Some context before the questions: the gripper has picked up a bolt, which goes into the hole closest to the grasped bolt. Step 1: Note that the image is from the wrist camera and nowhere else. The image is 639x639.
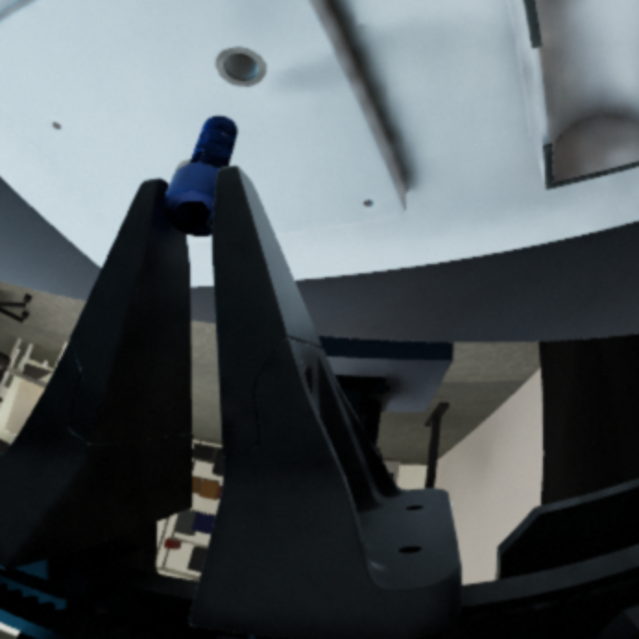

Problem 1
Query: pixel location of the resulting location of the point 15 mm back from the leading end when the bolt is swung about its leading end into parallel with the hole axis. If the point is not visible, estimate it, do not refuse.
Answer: (205, 178)

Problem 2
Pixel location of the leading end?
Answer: (220, 129)

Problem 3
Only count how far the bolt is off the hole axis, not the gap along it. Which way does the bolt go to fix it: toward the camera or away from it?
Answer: Toward the camera, 5 mm.

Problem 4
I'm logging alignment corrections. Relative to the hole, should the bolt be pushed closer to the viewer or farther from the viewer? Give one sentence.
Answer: It should be pushed closer to the viewer.

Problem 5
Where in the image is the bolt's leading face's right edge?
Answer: (237, 134)

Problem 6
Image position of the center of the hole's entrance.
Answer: (240, 67)

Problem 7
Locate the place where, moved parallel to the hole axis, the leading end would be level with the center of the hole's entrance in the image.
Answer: (234, 81)

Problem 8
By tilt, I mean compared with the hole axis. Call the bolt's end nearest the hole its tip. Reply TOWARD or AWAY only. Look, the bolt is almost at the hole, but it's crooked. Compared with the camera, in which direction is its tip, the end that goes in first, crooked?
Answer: AWAY

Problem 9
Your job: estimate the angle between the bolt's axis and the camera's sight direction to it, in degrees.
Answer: 36
